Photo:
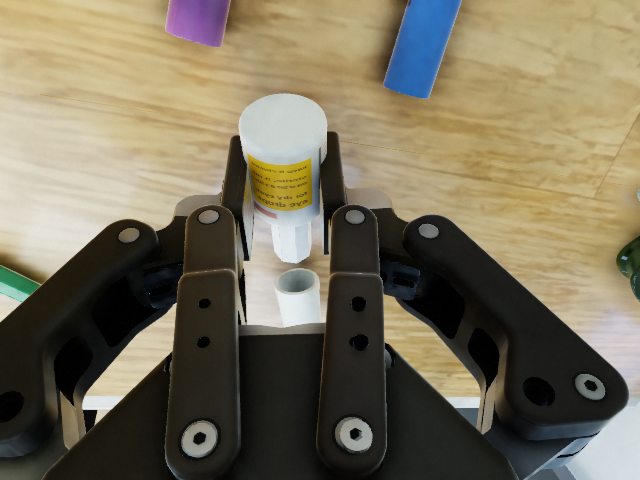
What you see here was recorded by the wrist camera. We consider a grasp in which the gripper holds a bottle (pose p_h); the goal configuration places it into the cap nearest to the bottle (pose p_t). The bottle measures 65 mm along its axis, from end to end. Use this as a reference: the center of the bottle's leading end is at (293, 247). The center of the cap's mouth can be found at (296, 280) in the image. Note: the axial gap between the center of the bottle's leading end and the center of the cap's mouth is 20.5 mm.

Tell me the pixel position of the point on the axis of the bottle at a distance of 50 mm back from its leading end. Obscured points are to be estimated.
(285, 157)
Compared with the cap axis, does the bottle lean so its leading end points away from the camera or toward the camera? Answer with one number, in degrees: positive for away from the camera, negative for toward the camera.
24
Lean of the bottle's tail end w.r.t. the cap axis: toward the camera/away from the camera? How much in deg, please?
toward, 24°
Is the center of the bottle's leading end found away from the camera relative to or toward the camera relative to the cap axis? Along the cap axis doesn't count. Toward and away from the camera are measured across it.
toward
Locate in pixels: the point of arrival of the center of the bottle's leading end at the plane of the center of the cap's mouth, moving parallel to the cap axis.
(298, 288)
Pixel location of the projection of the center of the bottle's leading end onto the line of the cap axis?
(291, 240)
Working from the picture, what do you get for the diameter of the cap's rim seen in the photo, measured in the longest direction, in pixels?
38 px
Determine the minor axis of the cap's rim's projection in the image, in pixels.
22 px
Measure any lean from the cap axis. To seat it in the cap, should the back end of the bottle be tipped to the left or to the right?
left
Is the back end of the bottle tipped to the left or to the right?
right
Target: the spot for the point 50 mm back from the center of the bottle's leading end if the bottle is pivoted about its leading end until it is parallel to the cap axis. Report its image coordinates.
(276, 124)
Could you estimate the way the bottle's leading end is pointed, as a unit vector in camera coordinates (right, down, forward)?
[0.00, 0.58, 0.82]
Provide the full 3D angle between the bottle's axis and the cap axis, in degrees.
24°
